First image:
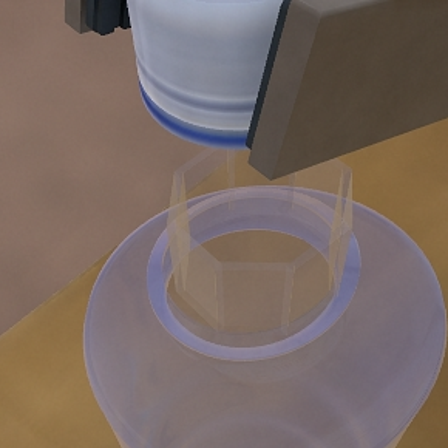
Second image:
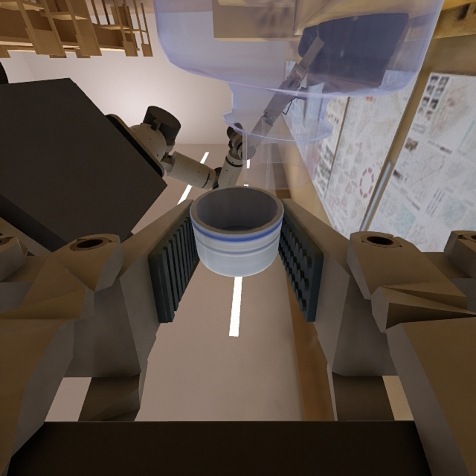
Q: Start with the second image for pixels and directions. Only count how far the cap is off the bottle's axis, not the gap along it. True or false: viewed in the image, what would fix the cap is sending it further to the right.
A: True
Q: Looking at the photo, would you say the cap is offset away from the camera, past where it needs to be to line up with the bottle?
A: No
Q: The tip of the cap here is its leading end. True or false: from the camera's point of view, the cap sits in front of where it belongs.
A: True
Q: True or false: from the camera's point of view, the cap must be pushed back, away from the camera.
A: True
